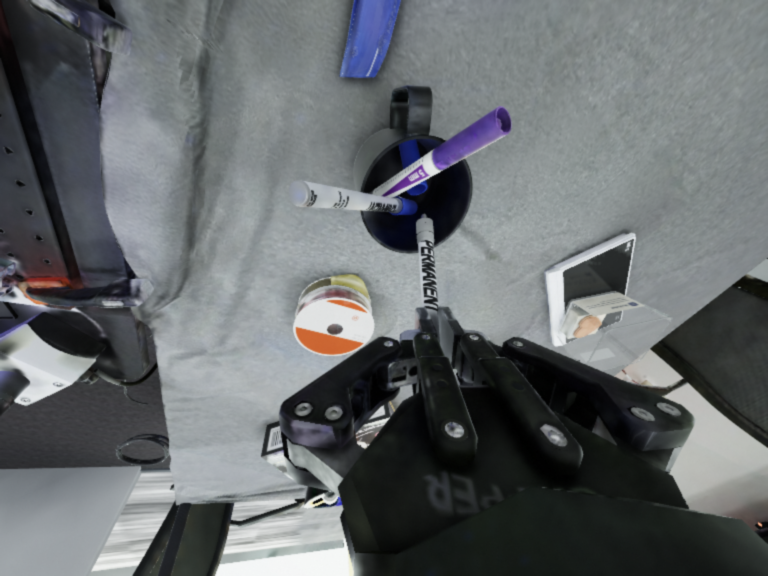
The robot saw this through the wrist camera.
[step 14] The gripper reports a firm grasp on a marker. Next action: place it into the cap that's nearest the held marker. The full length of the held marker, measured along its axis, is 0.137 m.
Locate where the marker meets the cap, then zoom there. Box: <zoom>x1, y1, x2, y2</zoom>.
<zoom>360, 150, 470, 260</zoom>
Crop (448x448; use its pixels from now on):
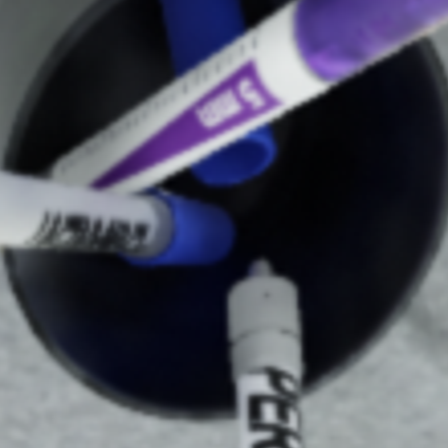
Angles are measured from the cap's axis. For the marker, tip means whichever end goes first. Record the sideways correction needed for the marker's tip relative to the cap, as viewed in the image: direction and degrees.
Left, 7°
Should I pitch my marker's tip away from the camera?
No.
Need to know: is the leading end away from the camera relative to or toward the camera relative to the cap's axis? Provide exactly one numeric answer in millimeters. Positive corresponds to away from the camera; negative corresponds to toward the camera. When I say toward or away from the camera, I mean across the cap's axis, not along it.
-5
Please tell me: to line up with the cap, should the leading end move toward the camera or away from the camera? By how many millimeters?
away, 5 mm
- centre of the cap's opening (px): (234, 161)
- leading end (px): (259, 262)
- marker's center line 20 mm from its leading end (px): (265, 351)
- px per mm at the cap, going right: 5.1
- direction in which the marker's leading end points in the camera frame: [0.00, -0.93, 0.36]
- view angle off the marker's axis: 54 deg
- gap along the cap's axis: 25 mm
